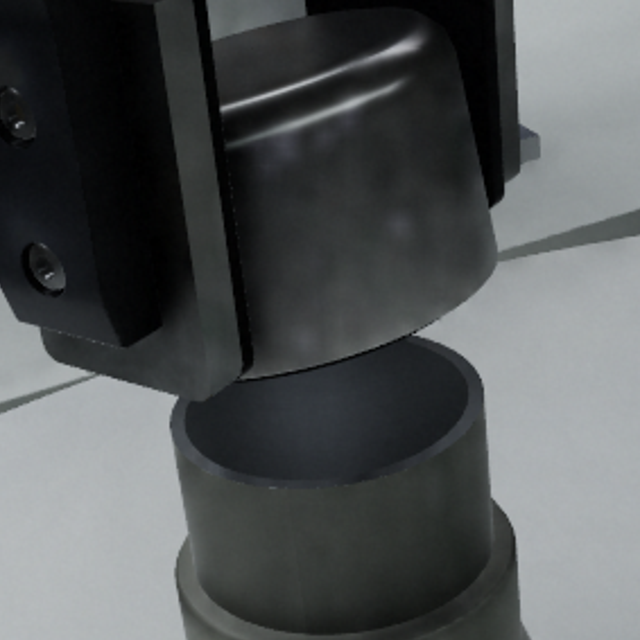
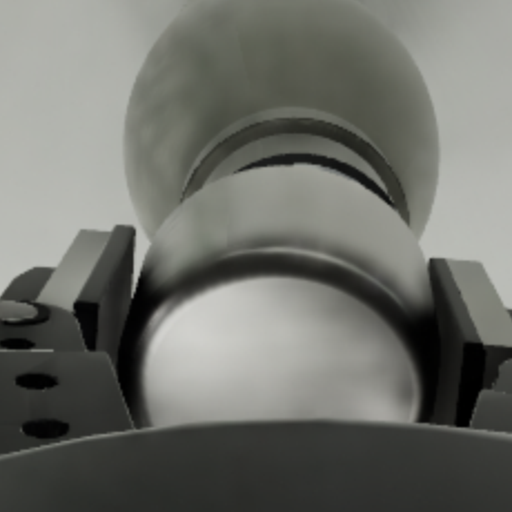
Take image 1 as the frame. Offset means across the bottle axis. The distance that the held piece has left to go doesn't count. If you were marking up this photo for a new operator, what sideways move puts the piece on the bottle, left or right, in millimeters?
Right, 0.7 mm
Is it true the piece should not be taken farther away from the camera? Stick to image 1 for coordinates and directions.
Yes
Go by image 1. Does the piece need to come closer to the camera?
Yes.
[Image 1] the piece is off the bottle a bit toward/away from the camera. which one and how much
away, 2.8 mm
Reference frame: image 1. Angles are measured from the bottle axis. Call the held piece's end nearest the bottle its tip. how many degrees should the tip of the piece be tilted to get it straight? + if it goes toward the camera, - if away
-8°
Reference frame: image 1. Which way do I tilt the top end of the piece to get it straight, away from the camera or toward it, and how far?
Toward the camera, 8 degrees
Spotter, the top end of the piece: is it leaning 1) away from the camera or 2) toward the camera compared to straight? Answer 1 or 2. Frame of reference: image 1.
1
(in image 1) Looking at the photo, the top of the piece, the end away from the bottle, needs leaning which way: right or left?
right
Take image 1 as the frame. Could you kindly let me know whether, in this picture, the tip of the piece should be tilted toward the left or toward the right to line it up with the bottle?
The tip should be tilted toward the left.
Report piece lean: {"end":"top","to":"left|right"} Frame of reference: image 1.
{"end":"top","to":"left"}
